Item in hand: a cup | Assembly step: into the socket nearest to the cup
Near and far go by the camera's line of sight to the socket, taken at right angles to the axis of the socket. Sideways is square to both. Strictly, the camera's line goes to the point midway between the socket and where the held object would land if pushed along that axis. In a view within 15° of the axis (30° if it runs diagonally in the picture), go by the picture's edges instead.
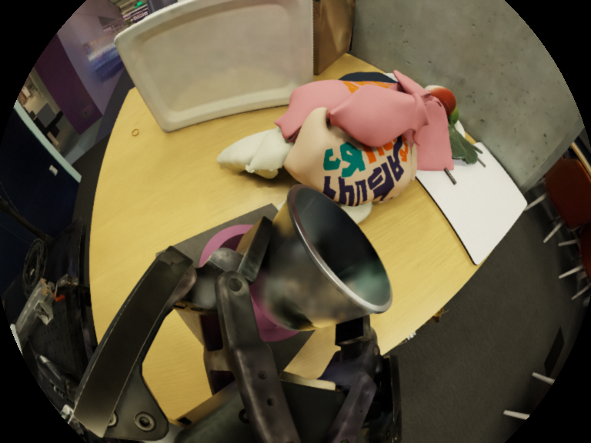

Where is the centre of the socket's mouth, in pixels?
(263, 277)
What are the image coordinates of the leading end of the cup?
(284, 289)
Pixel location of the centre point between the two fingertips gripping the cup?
(311, 256)
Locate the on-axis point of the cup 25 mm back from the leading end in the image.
(311, 269)
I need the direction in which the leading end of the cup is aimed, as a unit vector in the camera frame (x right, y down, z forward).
[-0.66, 0.62, 0.42]
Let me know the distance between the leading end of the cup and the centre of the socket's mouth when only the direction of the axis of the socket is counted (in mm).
10.4 mm
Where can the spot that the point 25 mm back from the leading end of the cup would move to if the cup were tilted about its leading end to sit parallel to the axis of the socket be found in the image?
(306, 272)
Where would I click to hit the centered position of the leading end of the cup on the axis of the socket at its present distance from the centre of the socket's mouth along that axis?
(270, 270)
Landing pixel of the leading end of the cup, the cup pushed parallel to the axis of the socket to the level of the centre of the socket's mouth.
(276, 294)
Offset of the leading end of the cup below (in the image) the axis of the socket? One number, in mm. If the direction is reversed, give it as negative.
14.7
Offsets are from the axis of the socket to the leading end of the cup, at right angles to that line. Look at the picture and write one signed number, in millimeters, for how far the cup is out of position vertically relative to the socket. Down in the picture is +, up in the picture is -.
+14.7 mm
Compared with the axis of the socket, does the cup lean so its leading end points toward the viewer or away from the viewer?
Toward
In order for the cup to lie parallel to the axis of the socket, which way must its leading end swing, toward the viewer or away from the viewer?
Away
